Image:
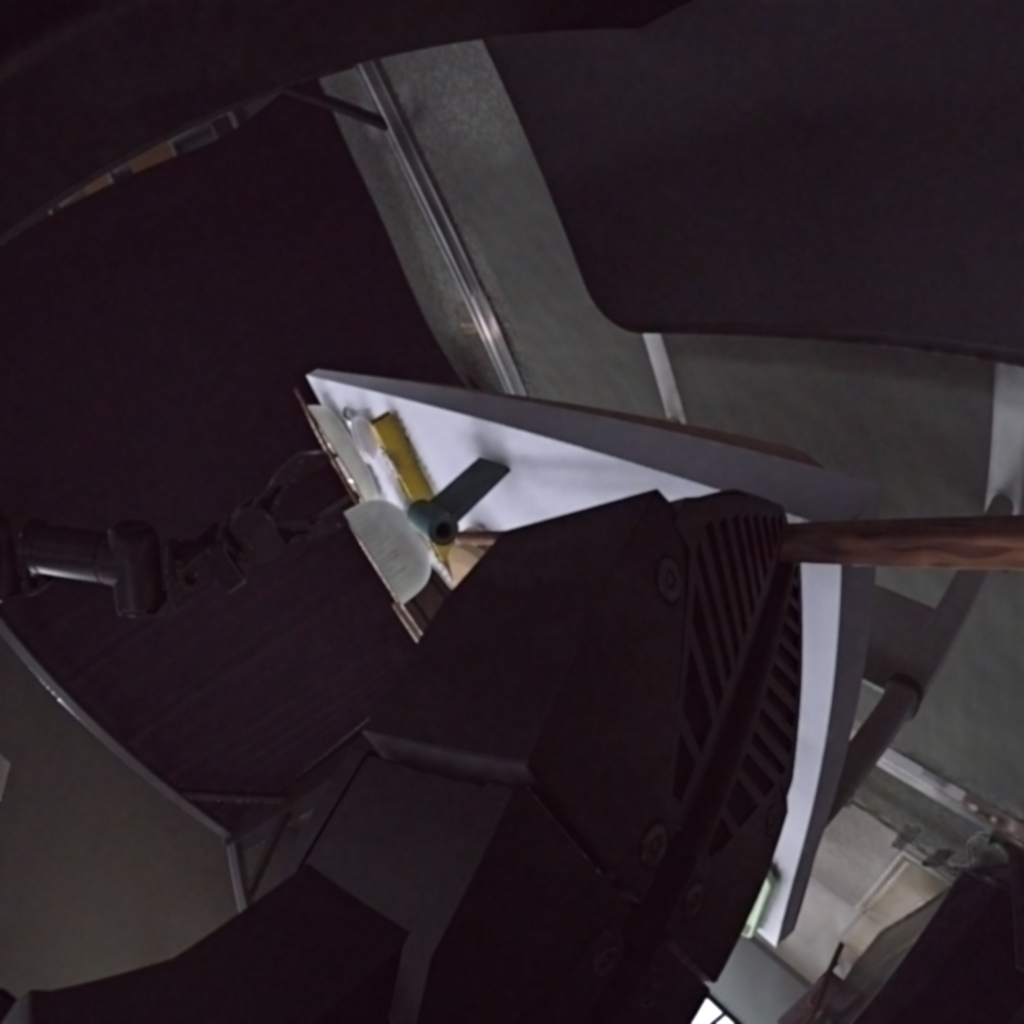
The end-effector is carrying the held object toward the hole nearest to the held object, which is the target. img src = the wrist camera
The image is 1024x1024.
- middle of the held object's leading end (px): [460, 536]
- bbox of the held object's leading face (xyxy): [455, 530, 466, 543]
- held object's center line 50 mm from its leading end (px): [518, 538]
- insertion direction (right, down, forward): [-0.46, -0.22, 0.86]
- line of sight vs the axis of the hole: 25°
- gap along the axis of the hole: 9.1 mm
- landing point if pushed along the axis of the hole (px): [452, 531]
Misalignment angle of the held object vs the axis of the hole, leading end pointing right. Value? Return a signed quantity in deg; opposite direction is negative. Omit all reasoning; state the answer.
-2
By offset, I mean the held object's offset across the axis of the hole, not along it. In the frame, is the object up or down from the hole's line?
It's down from the line in the frame.
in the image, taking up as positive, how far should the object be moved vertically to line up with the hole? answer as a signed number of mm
+1.0 mm
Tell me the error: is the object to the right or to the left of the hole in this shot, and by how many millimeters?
To the right, 4.2 millimeters
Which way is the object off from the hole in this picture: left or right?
right
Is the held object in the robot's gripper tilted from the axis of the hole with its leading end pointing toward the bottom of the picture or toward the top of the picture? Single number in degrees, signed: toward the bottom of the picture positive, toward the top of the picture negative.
15
